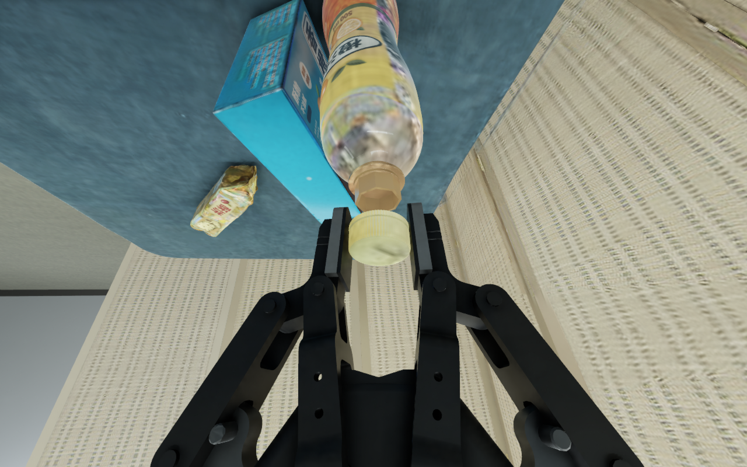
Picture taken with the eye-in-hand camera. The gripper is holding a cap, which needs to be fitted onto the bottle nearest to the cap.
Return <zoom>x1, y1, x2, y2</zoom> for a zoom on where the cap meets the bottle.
<zoom>320, 140, 440, 260</zoom>
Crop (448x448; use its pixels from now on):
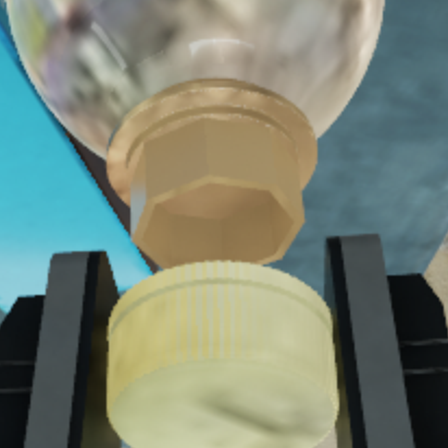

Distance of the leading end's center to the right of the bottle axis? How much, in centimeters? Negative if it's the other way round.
-0.06

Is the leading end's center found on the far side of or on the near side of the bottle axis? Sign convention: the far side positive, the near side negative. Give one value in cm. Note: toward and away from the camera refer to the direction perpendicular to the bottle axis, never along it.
0.05

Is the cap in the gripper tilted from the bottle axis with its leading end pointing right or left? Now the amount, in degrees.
right, 3 deg

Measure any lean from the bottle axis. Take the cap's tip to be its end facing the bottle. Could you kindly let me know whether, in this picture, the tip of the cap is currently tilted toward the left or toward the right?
The tip is tilted toward the right.

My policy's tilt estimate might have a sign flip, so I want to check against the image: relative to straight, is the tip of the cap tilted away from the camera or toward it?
The tip is tilted away from the camera.

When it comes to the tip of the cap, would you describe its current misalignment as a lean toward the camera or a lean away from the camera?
Away

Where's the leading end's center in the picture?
[220, 332]

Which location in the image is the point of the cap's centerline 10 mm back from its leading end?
[220, 395]

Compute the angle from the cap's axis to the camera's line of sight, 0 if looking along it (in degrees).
55 deg

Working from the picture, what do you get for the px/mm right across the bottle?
6.9

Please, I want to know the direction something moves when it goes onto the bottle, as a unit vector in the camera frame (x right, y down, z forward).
[-0.05, -0.88, 0.47]

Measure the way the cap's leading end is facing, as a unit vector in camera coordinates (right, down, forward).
[0.01, -0.83, 0.56]

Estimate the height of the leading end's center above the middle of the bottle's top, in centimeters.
1.63 cm

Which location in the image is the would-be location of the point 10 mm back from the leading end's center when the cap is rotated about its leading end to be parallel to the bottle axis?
[225, 398]

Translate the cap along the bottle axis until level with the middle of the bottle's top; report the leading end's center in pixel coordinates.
[213, 233]

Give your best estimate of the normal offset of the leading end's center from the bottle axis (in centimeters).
0.08 cm
